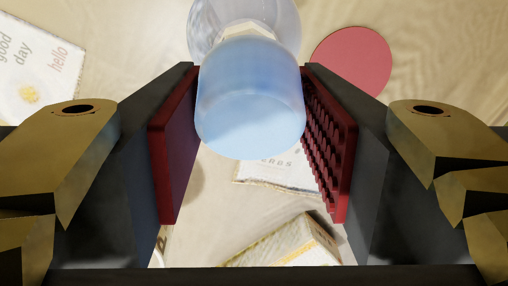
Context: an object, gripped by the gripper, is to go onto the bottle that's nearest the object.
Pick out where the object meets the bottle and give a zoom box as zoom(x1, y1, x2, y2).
zoom(130, 0, 320, 190)
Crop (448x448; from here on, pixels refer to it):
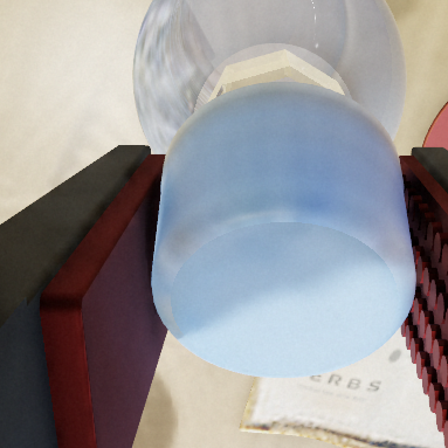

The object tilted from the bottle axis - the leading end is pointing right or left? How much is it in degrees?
1 degree right

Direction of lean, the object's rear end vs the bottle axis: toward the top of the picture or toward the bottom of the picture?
Down

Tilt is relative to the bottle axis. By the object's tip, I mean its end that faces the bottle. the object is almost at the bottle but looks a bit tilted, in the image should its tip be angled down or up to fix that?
its tip should be angled down.

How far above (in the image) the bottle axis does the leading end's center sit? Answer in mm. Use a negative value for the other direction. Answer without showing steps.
0.3

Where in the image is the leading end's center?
[282, 183]

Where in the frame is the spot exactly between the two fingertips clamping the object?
[281, 231]

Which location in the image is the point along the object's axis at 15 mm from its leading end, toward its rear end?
[283, 261]

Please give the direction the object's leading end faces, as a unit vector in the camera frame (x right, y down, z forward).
[-0.02, -0.77, 0.64]

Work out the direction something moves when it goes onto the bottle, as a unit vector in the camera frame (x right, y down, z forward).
[-0.04, -0.47, 0.88]

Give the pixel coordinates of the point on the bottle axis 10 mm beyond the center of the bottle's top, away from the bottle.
[279, 175]

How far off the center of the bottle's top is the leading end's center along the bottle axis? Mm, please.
Unclear from nearly end-on: probably 6 to 19 mm. A look from the side would settle it.

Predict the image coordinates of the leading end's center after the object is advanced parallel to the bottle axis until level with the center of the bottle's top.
[279, 154]

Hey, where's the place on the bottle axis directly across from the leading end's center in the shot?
[280, 185]

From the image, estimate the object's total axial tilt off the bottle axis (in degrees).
23
